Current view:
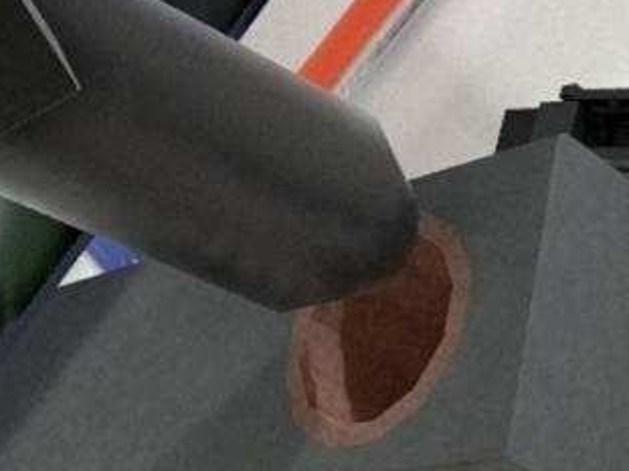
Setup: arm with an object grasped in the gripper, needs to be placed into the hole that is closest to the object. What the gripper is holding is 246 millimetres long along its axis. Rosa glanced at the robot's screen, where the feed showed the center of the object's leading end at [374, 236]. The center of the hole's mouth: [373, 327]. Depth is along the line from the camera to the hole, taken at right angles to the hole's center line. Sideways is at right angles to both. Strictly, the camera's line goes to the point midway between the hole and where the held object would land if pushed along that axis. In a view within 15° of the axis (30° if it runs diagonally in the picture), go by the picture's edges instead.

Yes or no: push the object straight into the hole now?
No. Tilt the object's tail end 4.2° up in the image and 4.9° farther from the camera, pivoting on its leading end. Shift the object 9.0 mm down in the image and 0.9 mm farther from the camera. Then push it straight in.
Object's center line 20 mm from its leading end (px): [242, 174]
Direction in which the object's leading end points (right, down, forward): [0.70, 0.24, 0.67]

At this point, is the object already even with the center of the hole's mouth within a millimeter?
No
